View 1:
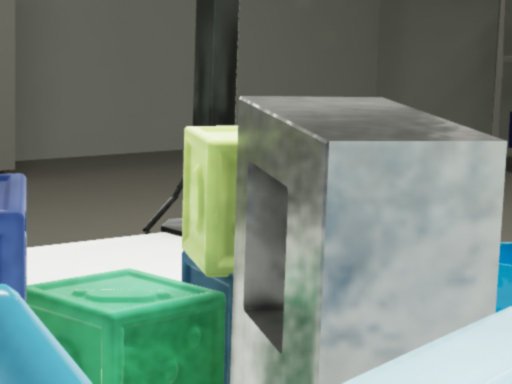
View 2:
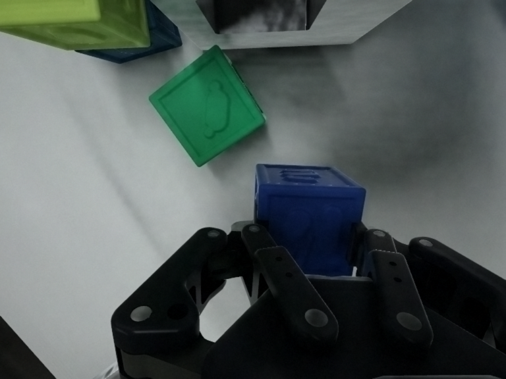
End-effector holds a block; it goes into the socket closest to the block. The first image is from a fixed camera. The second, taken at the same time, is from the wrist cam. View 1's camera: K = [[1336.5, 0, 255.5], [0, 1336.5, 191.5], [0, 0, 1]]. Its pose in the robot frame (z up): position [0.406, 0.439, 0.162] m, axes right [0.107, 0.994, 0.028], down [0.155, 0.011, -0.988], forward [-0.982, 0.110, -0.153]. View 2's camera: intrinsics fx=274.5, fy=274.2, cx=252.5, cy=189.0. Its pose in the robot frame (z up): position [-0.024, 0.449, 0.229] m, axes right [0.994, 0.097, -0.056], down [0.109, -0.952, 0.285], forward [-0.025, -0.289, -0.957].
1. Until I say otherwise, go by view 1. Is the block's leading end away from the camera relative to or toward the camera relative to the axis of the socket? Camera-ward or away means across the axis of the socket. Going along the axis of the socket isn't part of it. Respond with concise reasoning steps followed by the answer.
View 1: leading end at [26, 276], socket at [264, 252]
View 2: leading end at [303, 173], socket at [262, 17]
Let g be the gap along the axis, d the offset away from view 1's camera, and s the offset downward in view 1
s ≈ 5.8 mm
In view 1 it looks 73.1 mm out along the axis: 0.97 g + 0.24 d = 73.1
In view 2 it looks 22.1 mm across the axis (right is positive): -0.97 d + 0.23 s = 22.1
Solving: g = 80.7 mm, d = -21.4 mm
Answer: toward
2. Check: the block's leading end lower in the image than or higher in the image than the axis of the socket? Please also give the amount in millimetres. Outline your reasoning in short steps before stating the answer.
Leading end at [26, 276], socket at [264, 252]
Gap along the axis ≈ 80.7 mm
Pushed straight in, it lands at [280, 270]
Its miss has a component of 17.6 px down in the image
Scale that way ≈ 3.05 px/mm
Offset = 17.6 / 3.05 = 5.8 mm
Answer: lower, 5.8 mm
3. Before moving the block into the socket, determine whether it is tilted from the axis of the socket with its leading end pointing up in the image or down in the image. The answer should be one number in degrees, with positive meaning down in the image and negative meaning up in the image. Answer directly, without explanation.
1
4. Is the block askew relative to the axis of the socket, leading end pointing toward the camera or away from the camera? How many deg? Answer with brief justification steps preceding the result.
If it were straight, the block would be seen about 86° from end-on
It's seen about 91° from end-on
Its tail end leans 91 - 86 = 5° away from the camera, so its leading end points toward the camera
Answer: toward, 5°
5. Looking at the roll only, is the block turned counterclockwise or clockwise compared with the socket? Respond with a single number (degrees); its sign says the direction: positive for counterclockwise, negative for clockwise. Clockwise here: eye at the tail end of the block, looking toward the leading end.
-3
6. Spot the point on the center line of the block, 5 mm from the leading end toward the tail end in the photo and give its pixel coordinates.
[9, 276]
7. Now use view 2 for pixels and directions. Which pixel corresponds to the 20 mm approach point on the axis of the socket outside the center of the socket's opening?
[262, 61]
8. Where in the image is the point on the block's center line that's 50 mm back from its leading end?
[295, 250]
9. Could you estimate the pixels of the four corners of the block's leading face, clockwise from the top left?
[255, 162], [335, 166], [368, 188], [259, 184]
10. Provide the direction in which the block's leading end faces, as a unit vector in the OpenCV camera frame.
[0.05, -0.96, -0.29]
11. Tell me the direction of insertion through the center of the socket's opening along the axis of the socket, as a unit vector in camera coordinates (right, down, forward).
[-0.03, -0.96, -0.28]
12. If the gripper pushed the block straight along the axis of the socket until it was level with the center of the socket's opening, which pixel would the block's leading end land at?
[306, 16]
